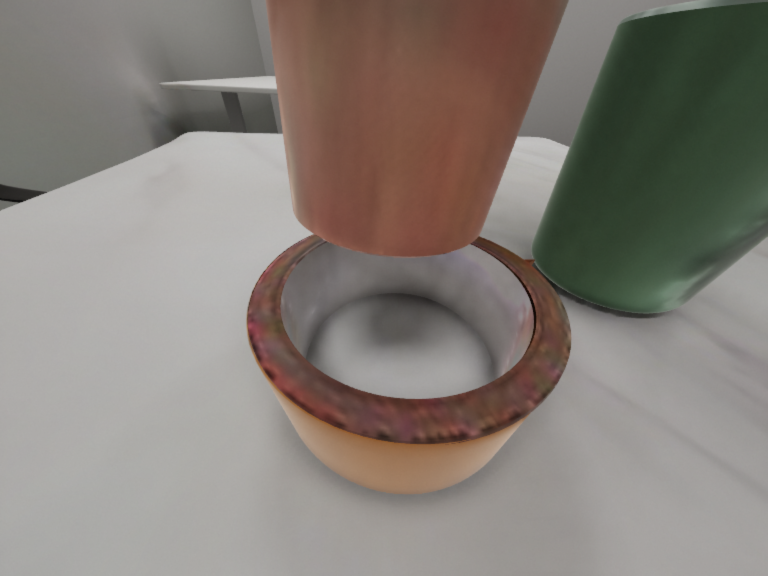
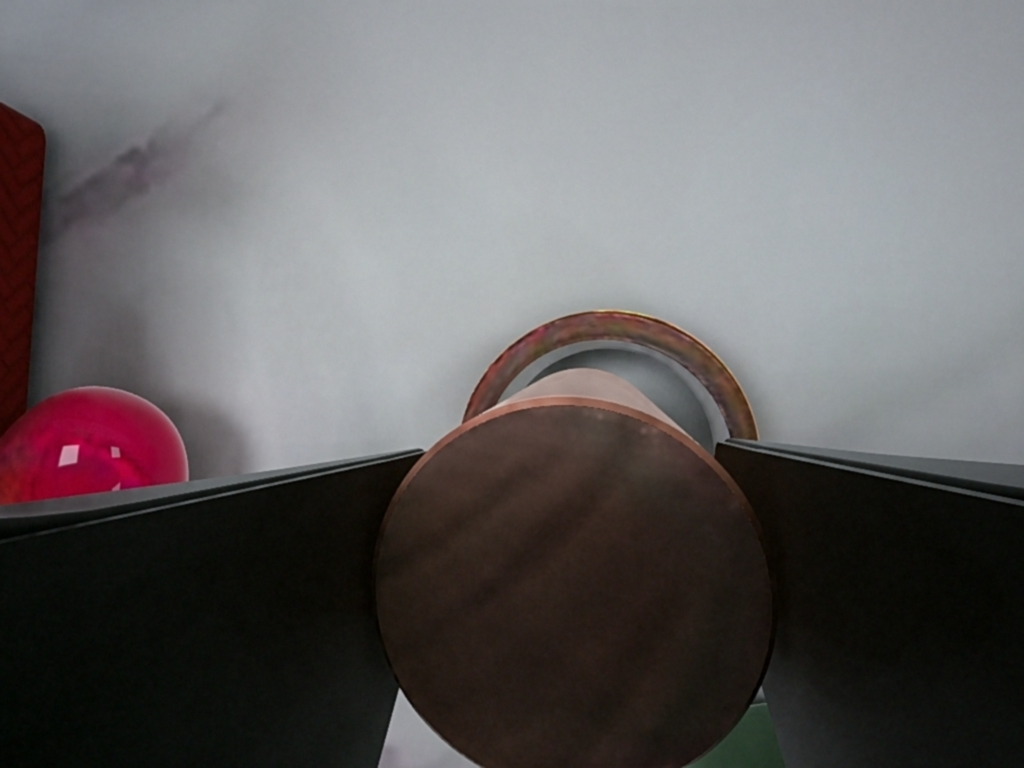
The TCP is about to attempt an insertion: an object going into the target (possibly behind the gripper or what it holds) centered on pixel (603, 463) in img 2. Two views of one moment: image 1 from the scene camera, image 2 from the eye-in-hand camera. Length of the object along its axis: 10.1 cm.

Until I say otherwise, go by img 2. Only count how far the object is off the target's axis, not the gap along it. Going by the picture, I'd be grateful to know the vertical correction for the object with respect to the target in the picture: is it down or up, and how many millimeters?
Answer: Down, 7 mm
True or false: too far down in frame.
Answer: False
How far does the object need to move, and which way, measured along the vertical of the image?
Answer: 7 mm toward the bottom
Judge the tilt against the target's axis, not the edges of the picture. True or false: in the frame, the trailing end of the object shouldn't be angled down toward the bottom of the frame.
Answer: True
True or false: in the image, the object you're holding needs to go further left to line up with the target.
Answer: False
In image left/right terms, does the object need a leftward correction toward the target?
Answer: No
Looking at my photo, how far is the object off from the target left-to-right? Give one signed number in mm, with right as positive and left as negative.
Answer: -5 mm
